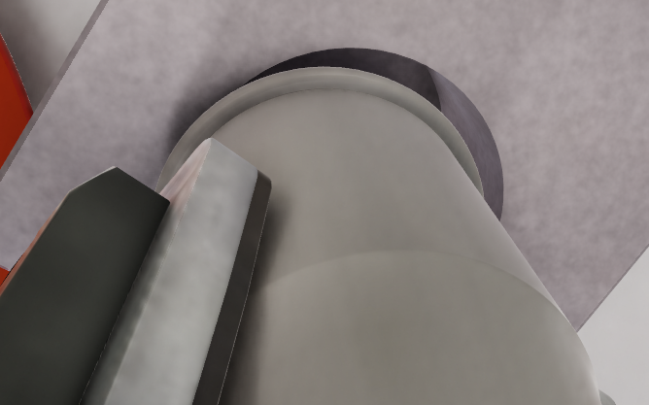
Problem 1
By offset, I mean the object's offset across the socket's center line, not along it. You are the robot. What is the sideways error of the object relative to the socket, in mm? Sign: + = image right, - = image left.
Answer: -4 mm

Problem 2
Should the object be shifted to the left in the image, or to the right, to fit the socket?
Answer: It should be shifted to the right.

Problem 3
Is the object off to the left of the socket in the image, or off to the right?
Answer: It's off to the left.
